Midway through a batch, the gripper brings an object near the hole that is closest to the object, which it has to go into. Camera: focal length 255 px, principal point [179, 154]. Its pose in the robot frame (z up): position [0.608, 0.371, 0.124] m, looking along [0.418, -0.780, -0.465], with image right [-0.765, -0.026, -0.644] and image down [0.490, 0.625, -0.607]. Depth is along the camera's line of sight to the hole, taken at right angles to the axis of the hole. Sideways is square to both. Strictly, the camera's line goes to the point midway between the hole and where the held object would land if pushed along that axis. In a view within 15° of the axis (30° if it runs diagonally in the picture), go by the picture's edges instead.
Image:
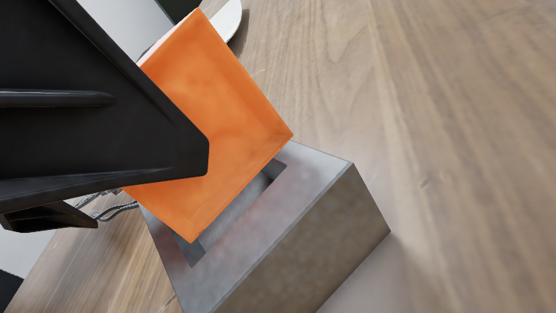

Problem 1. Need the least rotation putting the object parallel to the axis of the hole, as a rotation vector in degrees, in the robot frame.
[-6, -2, 0]
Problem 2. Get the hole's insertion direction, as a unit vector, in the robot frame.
[0.00, 0.00, -1.00]
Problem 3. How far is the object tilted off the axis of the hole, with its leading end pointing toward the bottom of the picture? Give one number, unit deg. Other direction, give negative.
0.6
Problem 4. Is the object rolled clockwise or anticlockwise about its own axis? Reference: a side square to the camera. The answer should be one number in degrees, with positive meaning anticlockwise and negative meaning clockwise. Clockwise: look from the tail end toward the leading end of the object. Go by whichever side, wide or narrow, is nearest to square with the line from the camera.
4.6
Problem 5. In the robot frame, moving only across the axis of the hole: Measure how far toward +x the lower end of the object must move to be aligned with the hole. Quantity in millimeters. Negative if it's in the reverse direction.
8.9
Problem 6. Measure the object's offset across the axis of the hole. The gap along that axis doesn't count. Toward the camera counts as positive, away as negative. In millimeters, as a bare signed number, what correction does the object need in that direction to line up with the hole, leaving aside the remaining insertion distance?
-3.9
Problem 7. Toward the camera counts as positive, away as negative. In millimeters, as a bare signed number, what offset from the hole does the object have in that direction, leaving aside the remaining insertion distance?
3.9
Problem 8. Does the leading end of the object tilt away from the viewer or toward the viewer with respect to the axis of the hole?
toward
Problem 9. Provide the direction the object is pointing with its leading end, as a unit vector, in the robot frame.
[-0.04, 0.10, -0.99]
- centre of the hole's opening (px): [208, 186]
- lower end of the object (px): [212, 167]
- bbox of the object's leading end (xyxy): [159, 118, 295, 245]
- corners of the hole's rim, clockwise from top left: [219, 131], [288, 165], [191, 269], [154, 201]
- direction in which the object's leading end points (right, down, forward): [0.67, 0.65, 0.37]
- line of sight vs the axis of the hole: 52.6 deg
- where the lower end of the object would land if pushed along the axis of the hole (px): [223, 178]
